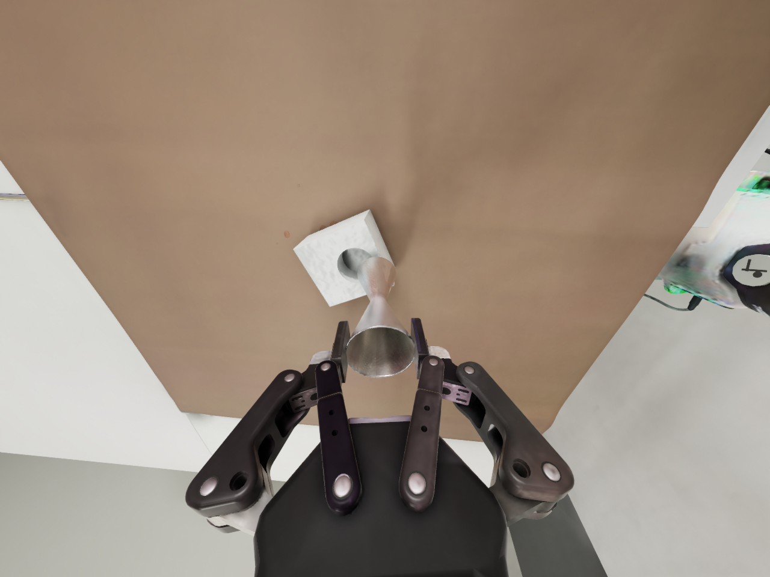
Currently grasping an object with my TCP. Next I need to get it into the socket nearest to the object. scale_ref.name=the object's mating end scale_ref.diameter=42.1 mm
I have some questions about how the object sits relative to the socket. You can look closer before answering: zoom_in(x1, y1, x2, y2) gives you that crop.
zoom_in(300, 210, 480, 390)
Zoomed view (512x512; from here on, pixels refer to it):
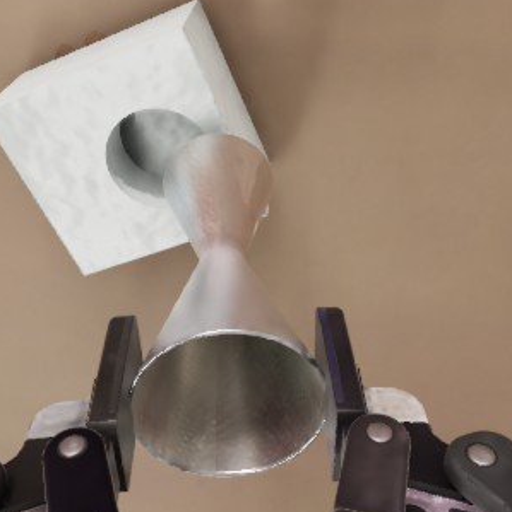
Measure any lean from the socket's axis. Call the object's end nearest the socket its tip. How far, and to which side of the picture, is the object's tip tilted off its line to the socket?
6° to the left
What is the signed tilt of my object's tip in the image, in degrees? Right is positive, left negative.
-6°
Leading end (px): (218, 184)
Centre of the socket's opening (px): (159, 160)
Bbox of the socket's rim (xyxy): [105, 108, 214, 208]
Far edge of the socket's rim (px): (147, 205)
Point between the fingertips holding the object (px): (227, 335)
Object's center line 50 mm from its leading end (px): (221, 255)
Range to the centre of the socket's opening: 26.6 cm
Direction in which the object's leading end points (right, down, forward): [-0.05, -0.51, 0.86]
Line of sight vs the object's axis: 27 degrees
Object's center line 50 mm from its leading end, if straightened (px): (203, 254)
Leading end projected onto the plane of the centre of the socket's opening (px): (220, 173)
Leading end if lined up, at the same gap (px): (155, 170)
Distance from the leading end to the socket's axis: 24.6 mm
